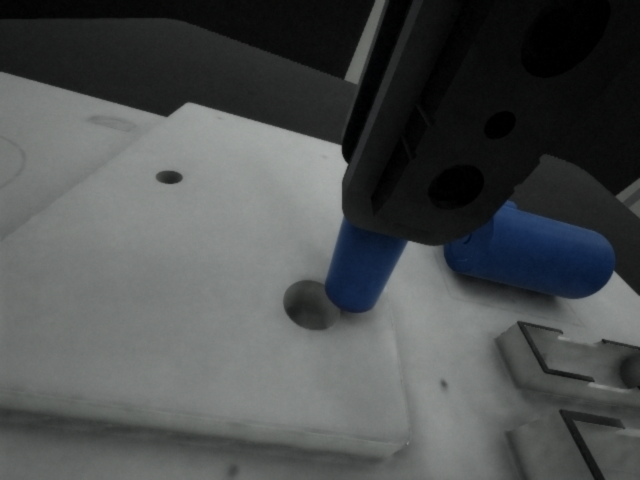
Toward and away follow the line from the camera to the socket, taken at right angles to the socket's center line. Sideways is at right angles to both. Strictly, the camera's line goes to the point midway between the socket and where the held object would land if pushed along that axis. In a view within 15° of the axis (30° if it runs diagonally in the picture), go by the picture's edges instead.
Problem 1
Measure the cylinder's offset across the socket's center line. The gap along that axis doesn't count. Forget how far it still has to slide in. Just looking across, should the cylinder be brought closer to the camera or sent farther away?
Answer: closer

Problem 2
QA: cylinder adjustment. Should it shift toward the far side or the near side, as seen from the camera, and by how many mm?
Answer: Near side, 7.0 mm

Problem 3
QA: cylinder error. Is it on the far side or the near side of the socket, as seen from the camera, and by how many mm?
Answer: Far side, 7.0 mm

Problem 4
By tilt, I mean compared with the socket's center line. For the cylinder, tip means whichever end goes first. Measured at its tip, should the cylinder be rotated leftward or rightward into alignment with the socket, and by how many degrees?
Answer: Leftward, 5.3°

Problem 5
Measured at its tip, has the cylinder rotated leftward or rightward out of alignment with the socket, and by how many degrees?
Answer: Rightward, 5.3°

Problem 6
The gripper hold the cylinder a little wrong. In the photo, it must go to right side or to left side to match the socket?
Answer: Left side

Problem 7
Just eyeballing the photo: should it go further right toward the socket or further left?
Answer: It should go further left.

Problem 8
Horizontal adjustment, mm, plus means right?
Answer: -8.4 mm

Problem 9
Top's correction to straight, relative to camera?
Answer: 2.5° away from the camera.

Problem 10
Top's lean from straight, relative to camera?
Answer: 2.5° toward the camera.

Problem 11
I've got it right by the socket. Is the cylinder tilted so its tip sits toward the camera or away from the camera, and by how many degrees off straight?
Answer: Tip away from the camera, 2.5°
